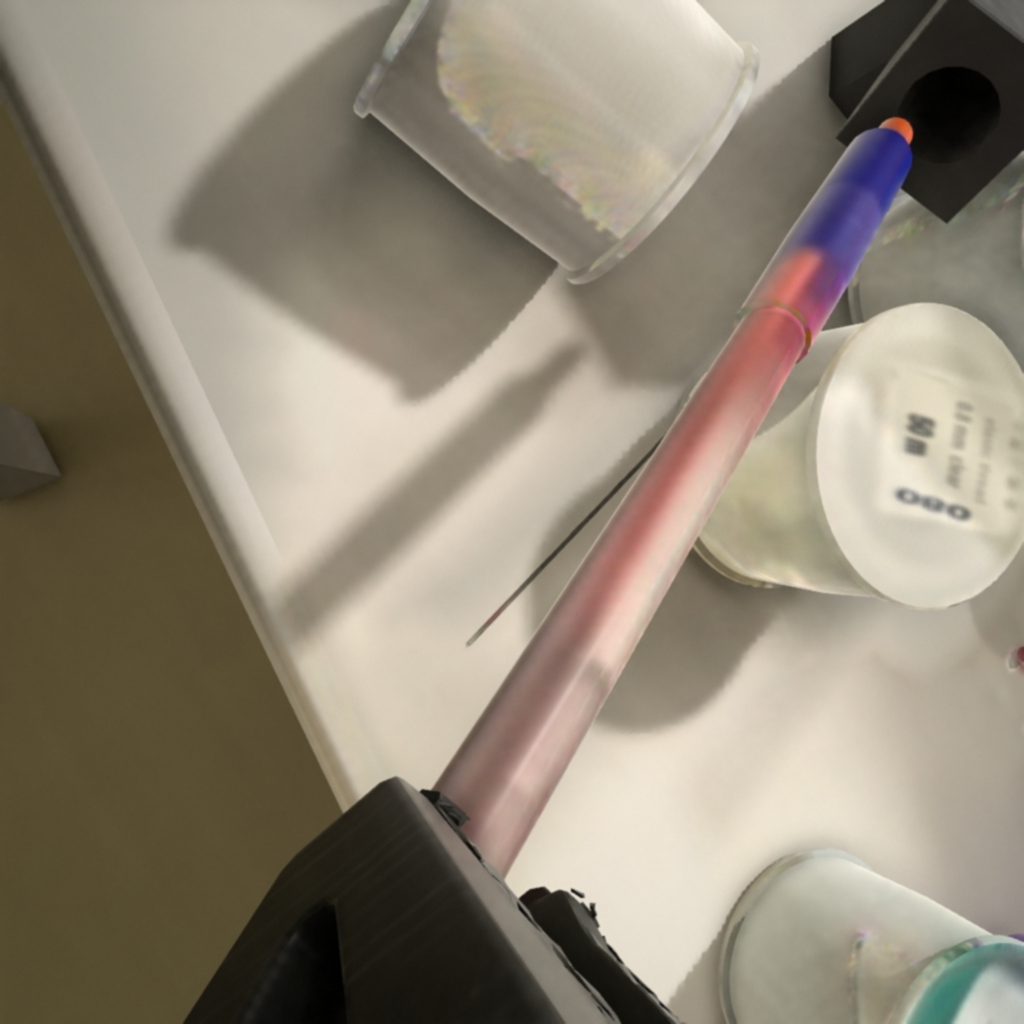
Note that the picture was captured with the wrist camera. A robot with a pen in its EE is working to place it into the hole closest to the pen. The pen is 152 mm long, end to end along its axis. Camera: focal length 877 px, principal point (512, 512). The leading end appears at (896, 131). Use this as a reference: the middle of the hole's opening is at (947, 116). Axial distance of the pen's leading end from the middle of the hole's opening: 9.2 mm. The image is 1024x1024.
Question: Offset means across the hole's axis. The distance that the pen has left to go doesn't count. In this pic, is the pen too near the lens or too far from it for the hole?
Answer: Too far
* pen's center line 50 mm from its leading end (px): (804, 282)
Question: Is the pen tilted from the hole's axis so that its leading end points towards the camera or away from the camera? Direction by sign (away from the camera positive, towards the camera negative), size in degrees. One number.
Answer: 1
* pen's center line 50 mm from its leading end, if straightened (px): (802, 284)
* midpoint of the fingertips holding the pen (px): (429, 902)
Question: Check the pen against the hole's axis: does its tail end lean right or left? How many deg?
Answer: 0°
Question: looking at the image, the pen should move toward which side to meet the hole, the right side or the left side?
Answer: the right side
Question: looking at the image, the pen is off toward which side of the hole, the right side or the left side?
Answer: the left side
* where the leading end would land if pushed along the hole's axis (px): (910, 109)
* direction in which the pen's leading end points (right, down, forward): [0.49, -0.65, 0.58]
